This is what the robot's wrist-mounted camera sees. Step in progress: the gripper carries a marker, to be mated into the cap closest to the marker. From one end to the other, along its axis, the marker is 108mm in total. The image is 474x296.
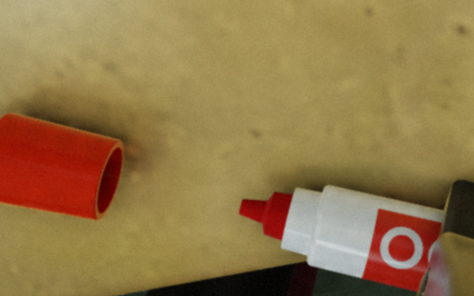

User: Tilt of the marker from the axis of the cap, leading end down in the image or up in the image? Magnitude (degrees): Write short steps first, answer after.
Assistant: Leading end at (241, 206)
30 mm back along its center line: (383, 239)
If it were straight, that would be at (384, 237)
The difference has a component of 2.2 px down in the image
At about 4.98 px/mm, that's 2.2 / 4.98 = 0.4 mm
Its rear end leans asin(0.4 / 30) = 1° that way, so its leading end points up in the image
=> Up, 1°
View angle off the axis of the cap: 76°
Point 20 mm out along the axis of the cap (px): (207, 201)
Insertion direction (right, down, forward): [-0.98, -0.21, -0.01]
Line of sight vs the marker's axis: 84°
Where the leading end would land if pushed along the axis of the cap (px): (113, 178)
